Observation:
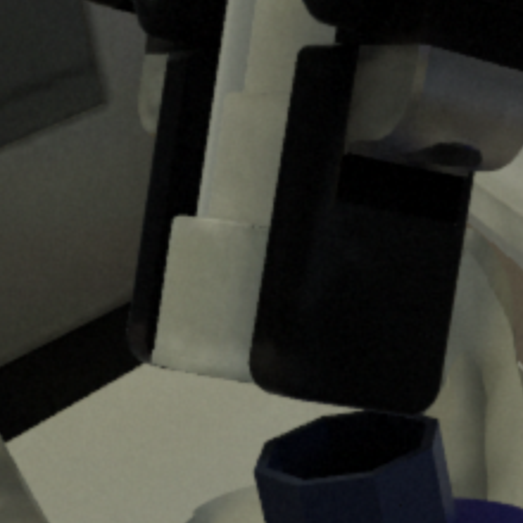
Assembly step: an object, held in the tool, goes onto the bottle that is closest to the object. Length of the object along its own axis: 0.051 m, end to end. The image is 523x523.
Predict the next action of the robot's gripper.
Tilt the object's back end 21° to the left and 16° nearer to the camera, pivoting on its bottom. Move the object 7 mm to the right and 8 mm nearer to the camera. Then push it straight on.
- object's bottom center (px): (270, 380)
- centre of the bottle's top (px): (346, 444)
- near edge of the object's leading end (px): (282, 388)
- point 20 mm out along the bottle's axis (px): (311, 278)
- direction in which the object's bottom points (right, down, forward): [-0.15, 0.98, 0.09]
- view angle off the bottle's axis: 69°
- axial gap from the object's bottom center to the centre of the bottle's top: 7 mm
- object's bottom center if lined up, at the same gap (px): (334, 389)
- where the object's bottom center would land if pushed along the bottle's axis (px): (282, 434)
